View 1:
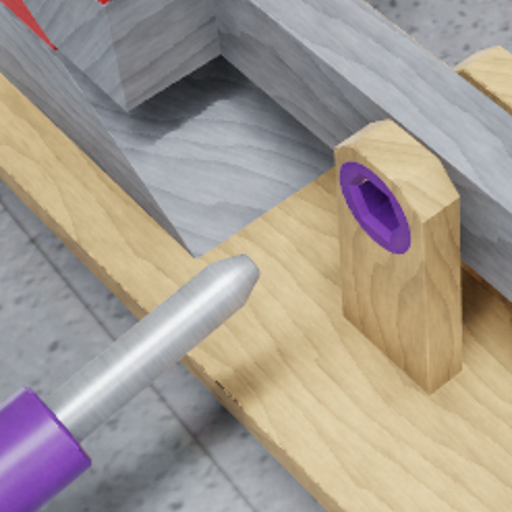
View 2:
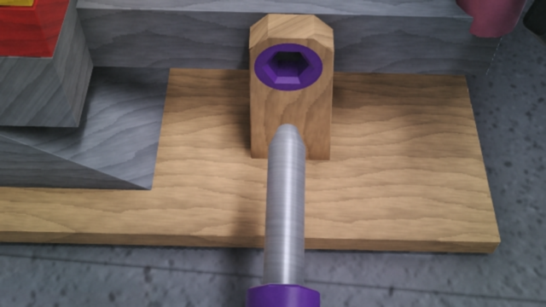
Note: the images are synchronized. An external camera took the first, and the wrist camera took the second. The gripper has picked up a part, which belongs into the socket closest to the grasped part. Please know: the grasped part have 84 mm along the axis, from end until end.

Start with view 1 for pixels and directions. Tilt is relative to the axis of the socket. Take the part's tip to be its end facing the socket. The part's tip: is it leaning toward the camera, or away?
toward
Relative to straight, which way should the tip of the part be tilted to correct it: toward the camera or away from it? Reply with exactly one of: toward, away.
away
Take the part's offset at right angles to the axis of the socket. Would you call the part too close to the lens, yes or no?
Yes
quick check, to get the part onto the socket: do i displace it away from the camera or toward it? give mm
away from the camera, 5.3 mm
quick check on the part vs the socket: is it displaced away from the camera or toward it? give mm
toward the camera, 5.3 mm
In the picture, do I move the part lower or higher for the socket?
Move it lower in the picture.
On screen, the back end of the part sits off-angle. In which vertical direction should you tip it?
Up
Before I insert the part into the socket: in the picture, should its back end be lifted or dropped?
Lifted
